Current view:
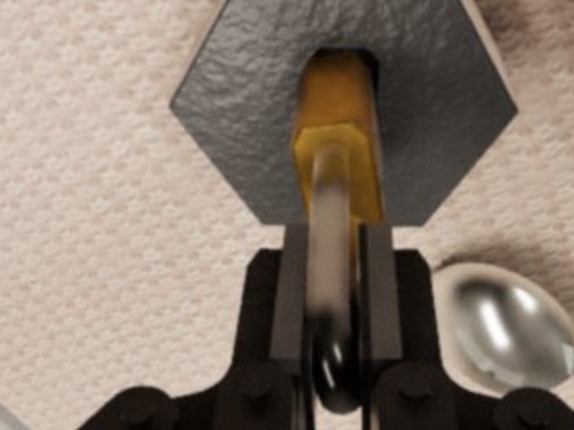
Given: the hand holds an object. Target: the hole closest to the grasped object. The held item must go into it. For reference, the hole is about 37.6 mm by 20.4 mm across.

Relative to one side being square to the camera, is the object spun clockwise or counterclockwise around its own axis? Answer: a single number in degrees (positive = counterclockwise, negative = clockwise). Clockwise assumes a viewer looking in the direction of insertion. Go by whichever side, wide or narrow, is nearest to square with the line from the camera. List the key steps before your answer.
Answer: Across its leading end, its midline runs from [306, 116] to [376, 108]
Square to the camera, that would run from [306, 111] to [376, 113]
So it's rolled about 10° counterclockwise
=> 10
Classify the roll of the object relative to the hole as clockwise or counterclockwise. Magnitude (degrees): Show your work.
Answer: Across its leading end, its midline runs from [306, 116] to [376, 108]
Matched to the hole, that would run from [306, 112] to [376, 113]
So it's rolled about 9° counterclockwise
=> 9° counterclockwise
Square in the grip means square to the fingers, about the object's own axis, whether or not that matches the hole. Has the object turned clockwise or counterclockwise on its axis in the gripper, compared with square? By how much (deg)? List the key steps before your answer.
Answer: Across its leading end, its midline runs from [306, 116] to [376, 108]
Square in the fingers, that would run from [306, 112] to [376, 112]
So it's rolled about 8° counterclockwise
=> 8° counterclockwise
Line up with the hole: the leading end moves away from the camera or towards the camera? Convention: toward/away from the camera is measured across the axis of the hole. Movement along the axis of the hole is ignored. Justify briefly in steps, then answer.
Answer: Leading end at [341, 112], hole at [343, 110]
Gap along the axis ≈ 3.7 mm
Pushed straight in, it lands at [341, 105]
Its miss has a component of 4.9 px towards the camera
Scale that way ≈ 3.19 px/mm
Offset = 4.9 / 3.19 = 1.5 mm
=> away
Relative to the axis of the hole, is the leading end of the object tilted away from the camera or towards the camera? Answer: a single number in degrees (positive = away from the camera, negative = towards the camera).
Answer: -1
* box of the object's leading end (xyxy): [299, 52, 380, 167]
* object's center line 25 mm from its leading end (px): [339, 170]
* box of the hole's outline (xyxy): [304, 47, 382, 167]
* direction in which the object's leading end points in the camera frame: [-0.07, -0.57, 0.82]
